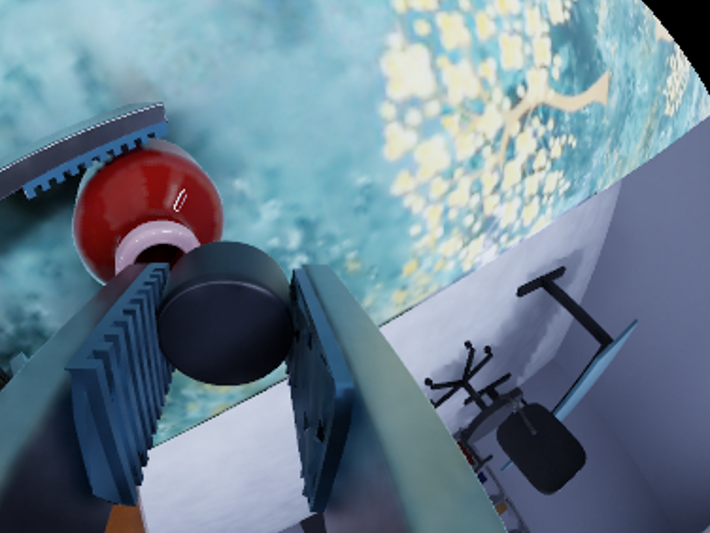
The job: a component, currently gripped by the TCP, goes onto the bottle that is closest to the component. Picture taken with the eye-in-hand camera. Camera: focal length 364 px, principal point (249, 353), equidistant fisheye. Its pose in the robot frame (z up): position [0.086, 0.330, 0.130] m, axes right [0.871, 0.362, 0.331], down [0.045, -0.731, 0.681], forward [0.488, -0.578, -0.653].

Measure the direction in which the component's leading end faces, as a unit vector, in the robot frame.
[0.34, 0.05, -0.94]

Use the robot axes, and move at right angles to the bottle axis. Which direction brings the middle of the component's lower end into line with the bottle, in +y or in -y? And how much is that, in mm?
-y, 4.9 mm

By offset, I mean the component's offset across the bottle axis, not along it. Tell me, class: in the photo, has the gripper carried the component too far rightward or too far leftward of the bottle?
It has carried it too far rightward.

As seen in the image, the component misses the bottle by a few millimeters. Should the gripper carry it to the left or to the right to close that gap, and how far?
To the left, 11.5 mm

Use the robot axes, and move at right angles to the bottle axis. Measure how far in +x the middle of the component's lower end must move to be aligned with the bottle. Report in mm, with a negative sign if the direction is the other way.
-10.6

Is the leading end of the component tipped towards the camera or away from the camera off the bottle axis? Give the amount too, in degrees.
Away, 9°

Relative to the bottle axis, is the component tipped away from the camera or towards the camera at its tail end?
Towards

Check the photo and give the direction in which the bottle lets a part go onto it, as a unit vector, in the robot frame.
[0.00, 0.00, -1.00]

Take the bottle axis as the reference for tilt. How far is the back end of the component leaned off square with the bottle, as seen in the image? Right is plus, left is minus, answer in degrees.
-18°

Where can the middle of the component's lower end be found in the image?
(227, 297)

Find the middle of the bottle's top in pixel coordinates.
(161, 272)

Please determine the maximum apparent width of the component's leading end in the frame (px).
125 px

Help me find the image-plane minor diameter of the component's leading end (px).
105 px

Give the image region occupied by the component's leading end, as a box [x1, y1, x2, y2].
[166, 240, 289, 345]

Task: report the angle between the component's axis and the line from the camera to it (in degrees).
33°

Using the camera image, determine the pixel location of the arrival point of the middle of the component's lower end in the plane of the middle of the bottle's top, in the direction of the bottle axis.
(209, 260)

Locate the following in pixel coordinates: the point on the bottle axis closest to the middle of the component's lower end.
(172, 311)

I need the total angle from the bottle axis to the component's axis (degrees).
20°
